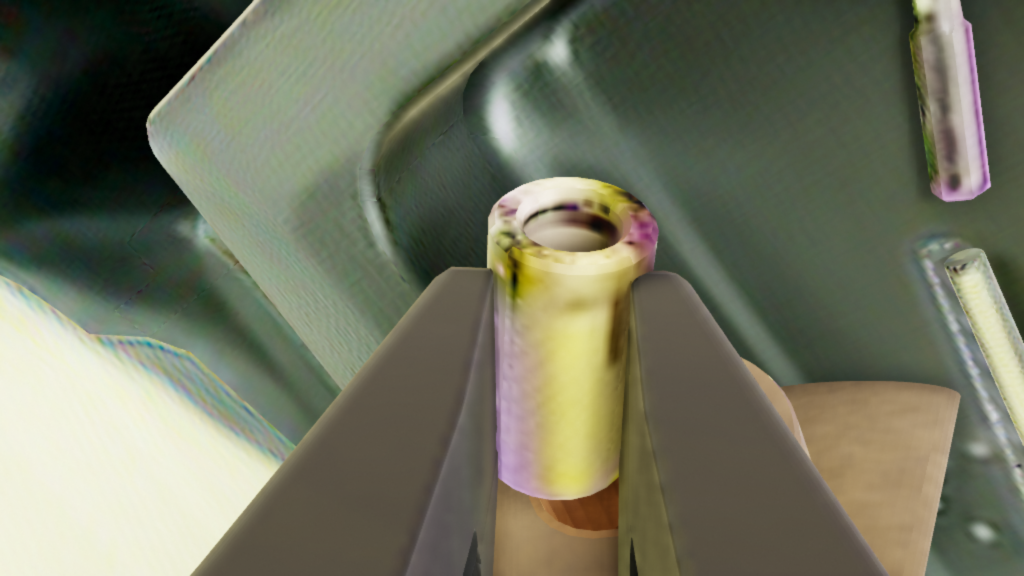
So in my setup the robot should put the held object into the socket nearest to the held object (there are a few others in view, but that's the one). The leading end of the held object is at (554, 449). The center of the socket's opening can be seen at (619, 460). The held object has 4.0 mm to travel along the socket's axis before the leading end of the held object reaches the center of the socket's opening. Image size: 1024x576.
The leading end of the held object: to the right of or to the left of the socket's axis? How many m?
Left, 0.004 m
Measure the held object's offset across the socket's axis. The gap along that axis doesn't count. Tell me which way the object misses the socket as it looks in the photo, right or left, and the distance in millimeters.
Left, 4 millimeters
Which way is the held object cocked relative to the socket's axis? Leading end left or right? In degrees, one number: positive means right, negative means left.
-22
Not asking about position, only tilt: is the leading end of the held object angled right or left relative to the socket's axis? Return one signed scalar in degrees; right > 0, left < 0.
-22
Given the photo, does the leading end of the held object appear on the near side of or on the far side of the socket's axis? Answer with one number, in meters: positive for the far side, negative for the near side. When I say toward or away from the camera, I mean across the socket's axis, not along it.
-0.001
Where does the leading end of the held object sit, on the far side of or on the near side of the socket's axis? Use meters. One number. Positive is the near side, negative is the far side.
0.001
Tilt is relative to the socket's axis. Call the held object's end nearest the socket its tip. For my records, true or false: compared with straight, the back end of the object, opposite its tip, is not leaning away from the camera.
True
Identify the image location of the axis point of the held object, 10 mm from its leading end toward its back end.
(564, 335)
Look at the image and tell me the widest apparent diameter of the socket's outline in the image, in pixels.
178 px
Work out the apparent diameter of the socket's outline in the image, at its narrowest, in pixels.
120 px
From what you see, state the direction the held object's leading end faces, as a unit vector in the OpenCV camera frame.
[-0.03, 0.79, 0.61]
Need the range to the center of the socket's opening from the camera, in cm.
7.9 cm
